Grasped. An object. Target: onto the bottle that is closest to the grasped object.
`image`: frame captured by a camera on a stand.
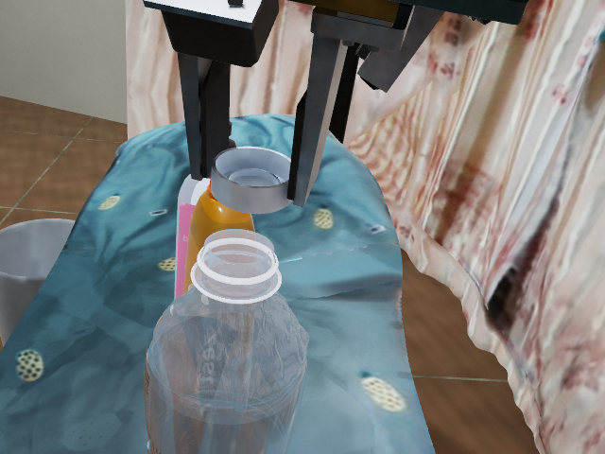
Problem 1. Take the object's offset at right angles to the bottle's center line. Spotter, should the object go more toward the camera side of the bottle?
Yes
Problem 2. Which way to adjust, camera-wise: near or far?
Near.
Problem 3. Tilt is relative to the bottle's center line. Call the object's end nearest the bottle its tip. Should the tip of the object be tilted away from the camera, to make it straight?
No
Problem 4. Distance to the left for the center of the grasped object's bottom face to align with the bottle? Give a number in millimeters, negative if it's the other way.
3.2
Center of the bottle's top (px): (239, 246)
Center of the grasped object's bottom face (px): (252, 192)
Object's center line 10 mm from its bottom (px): (254, 170)
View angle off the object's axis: 58.8°
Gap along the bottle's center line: 25.2 mm
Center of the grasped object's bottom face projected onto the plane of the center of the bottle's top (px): (247, 244)
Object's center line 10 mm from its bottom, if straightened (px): (255, 169)
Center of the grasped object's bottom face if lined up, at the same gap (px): (244, 193)
